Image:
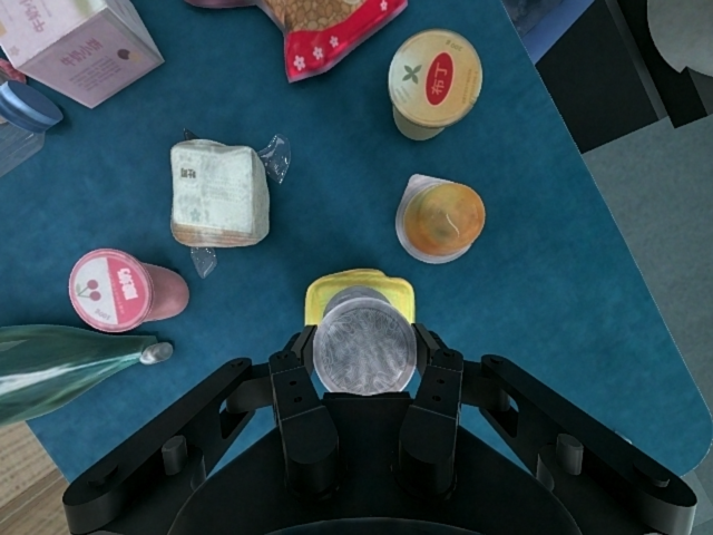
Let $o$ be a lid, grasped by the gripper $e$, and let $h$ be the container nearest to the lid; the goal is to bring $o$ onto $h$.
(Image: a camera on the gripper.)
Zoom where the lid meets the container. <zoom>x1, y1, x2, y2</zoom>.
<zoom>300, 260, 470, 430</zoom>
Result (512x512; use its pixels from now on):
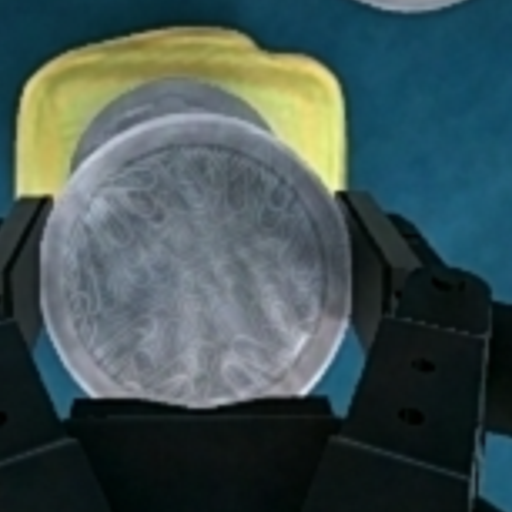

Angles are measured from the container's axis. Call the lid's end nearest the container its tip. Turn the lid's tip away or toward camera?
toward

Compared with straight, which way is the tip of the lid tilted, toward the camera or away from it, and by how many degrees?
Away from the camera, 8.5°

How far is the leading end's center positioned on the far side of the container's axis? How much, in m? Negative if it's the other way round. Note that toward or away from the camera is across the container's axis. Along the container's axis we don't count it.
0.000

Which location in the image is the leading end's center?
(194, 261)

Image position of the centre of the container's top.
(178, 200)

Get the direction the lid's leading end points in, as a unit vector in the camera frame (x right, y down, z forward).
[0.02, 0.07, 1.00]

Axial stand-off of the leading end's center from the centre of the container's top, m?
Unclear from this far: roughly 0.035 to 0.055 m. A closer look would settle it.

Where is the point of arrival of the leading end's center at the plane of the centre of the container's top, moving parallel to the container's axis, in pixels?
(193, 198)

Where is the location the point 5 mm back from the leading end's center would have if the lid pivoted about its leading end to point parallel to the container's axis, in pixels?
(195, 272)
